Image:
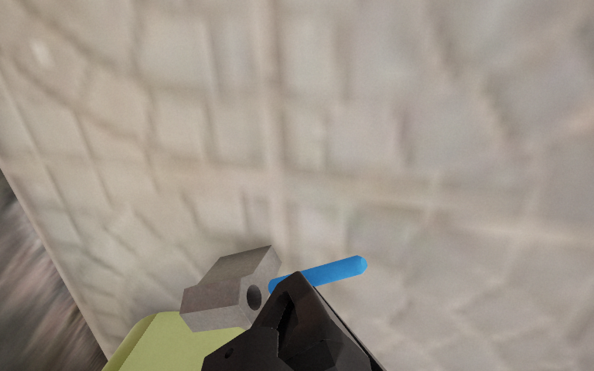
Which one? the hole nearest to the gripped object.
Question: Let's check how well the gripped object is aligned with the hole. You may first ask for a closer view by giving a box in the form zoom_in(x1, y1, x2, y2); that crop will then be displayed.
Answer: zoom_in(230, 240, 350, 360)
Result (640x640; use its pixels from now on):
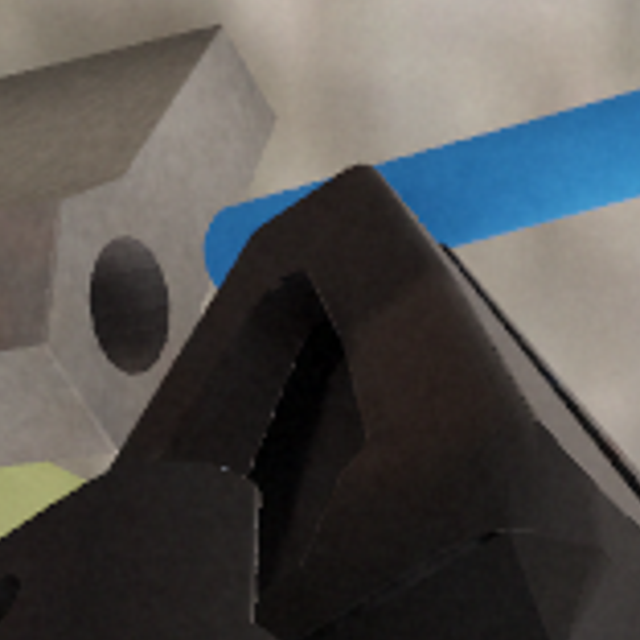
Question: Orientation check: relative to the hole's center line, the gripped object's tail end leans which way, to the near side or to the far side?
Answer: Near side
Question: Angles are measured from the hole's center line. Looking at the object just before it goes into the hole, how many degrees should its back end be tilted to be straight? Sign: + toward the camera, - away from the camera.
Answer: -9°
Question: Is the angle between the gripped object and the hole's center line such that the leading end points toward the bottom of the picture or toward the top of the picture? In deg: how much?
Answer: 4 deg down
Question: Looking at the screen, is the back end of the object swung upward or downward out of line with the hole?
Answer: upward
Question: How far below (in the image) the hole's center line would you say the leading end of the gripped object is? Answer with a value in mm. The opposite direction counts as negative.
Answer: -3
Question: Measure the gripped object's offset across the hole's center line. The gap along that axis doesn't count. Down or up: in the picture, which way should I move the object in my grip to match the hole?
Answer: down
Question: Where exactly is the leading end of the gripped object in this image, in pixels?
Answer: (232, 256)
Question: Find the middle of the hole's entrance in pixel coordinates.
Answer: (130, 304)
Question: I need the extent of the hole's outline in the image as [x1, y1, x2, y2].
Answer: [89, 237, 169, 374]
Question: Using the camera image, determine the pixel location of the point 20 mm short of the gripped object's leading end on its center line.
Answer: (384, 214)
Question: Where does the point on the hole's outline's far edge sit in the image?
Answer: (169, 297)
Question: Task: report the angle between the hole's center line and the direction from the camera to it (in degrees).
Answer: 54
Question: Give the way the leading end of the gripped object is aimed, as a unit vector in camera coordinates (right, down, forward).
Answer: [-0.75, 0.35, 0.56]
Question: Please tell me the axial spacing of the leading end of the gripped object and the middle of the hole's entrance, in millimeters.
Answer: 13
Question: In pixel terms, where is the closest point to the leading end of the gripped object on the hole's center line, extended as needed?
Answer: (237, 286)
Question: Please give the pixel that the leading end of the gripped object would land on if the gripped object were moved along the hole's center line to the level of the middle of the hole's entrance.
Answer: (126, 275)
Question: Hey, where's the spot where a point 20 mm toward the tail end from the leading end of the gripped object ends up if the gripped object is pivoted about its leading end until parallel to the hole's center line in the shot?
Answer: (406, 225)
